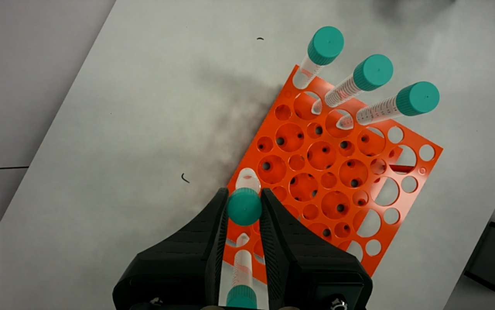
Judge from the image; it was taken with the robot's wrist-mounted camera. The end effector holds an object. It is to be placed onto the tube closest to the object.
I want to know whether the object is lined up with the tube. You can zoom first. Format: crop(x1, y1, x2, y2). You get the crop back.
crop(180, 140, 290, 250)
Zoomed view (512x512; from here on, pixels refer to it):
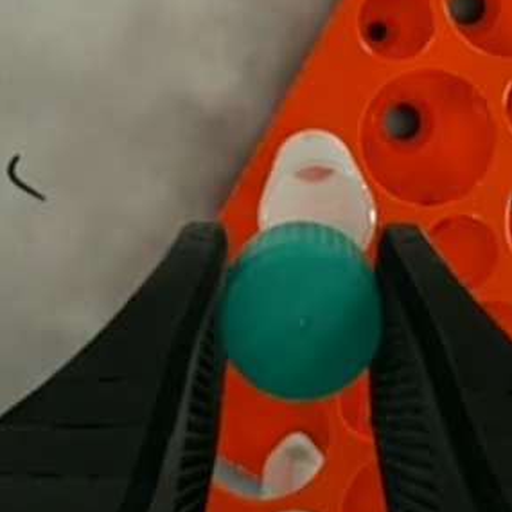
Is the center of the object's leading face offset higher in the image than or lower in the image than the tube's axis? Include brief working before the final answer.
Leading end at (301,295), tube at (317,217)
Gap along the axis ≈ 2.4 mm
Pushed straight on, it lands at (301,291)
Its miss has a component of 73.8 px toward the bottom of the picture
Scale that way ≈ 7.04 px/mm
Offset = 73.8 / 7.04 = 10.5 mm
Answer: Lower
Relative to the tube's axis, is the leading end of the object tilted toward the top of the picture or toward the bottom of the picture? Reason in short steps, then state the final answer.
Leading end at (301,295)
10 mm back along its center line: (300,322)
If it were straight, that would be at (300,317)
The difference has a component of 5.4 px toward the bottom of the picture
At about 7.84 px/mm, that's 5.4 / 7.84 = 0.7 mm
Its tail end leans asin(0.7 / 10) = 4° that way, so its leading end points toward the top of the picture
Answer: Up
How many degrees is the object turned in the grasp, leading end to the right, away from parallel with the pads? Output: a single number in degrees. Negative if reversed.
1
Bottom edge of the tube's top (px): (317,276)
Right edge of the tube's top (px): (376,217)
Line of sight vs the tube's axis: 10 degrees
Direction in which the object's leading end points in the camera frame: [-0.01, -0.07, 1.00]
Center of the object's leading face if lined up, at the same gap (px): (317,220)
